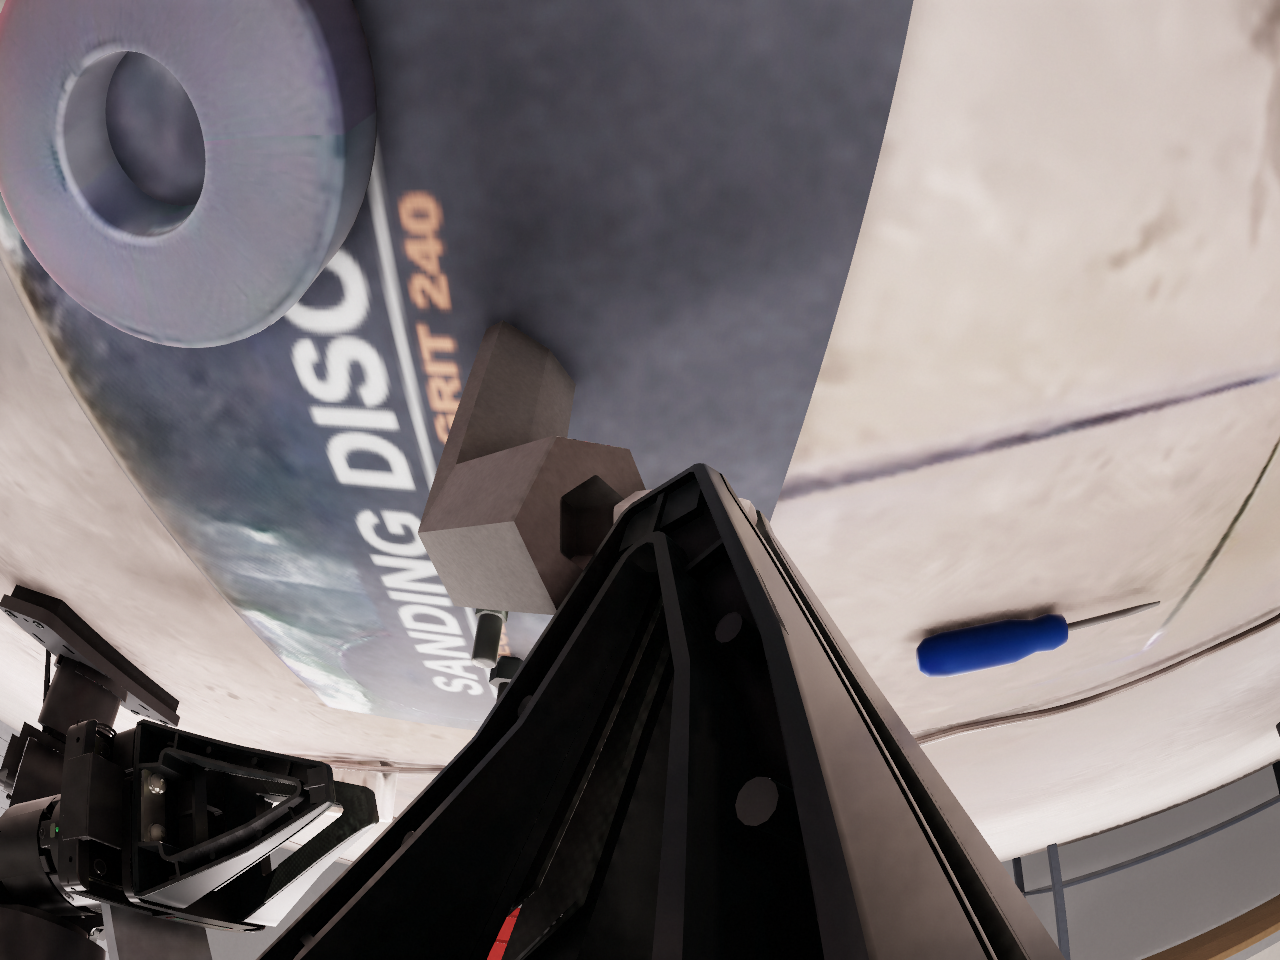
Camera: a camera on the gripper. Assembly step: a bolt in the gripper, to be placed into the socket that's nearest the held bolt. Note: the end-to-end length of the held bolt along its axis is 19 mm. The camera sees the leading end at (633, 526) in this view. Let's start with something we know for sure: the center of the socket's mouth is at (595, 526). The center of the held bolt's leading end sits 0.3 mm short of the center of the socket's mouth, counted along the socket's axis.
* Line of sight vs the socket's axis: 41°
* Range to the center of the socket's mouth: 8.1 cm
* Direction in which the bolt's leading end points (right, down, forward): [-0.70, 0.10, 0.71]
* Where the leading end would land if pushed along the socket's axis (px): (631, 526)
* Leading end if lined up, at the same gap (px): (597, 526)
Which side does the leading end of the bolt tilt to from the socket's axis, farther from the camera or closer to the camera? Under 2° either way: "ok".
ok
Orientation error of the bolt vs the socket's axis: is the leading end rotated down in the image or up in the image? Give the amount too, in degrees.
Up, 1°
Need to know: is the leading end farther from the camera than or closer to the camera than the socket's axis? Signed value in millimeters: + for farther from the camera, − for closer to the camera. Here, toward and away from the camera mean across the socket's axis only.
7
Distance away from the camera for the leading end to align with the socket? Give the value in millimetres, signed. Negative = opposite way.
-7
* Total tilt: 2°
